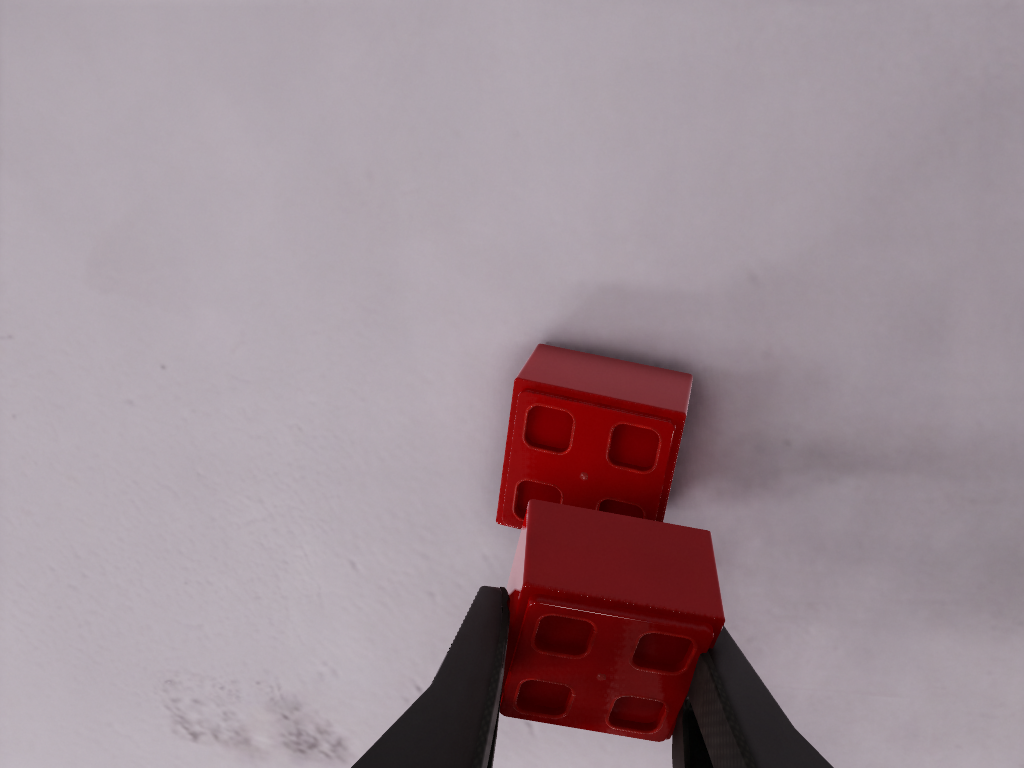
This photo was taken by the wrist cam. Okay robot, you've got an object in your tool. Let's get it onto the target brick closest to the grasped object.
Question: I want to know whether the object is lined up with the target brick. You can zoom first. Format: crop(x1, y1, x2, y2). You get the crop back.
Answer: crop(410, 338, 840, 768)
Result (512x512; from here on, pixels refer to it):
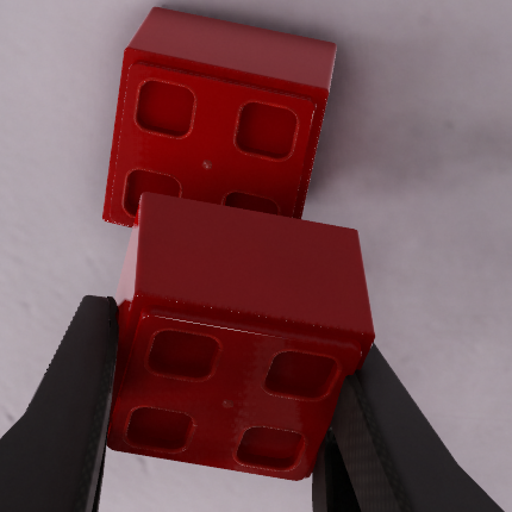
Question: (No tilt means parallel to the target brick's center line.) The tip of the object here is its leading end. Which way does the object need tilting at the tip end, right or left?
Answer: Right
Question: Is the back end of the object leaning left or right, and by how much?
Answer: Right, 12°
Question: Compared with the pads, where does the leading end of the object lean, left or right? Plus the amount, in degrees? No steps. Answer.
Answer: Left, 1°
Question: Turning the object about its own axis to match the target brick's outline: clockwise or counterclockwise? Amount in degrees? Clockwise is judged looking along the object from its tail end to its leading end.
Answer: Counterclockwise, 5°
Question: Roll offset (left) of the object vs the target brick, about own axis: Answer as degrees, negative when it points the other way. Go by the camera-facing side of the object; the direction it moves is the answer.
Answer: -5
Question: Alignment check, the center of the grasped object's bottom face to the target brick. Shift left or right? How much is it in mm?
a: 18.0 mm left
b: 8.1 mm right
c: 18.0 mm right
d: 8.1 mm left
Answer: d
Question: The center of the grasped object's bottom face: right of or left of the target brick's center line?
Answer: Right
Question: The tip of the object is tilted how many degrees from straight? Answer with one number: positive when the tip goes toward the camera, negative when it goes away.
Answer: +10°
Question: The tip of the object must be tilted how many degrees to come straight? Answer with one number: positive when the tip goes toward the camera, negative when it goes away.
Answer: -10°
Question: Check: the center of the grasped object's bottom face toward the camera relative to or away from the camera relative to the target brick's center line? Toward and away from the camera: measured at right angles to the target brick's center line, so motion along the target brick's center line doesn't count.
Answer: Away
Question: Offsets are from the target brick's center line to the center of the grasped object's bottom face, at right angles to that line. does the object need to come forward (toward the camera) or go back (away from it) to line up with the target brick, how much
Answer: forward, 12.4 mm
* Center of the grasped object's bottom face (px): (225, 285)
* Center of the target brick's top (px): (207, 164)
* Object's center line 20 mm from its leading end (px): (228, 397)
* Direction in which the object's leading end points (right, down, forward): [0.06, -0.56, 0.82]
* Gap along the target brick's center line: 10.6 mm
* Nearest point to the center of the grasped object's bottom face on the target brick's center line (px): (194, 198)
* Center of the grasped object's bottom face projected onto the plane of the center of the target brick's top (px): (236, 247)
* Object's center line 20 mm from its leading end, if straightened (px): (202, 371)
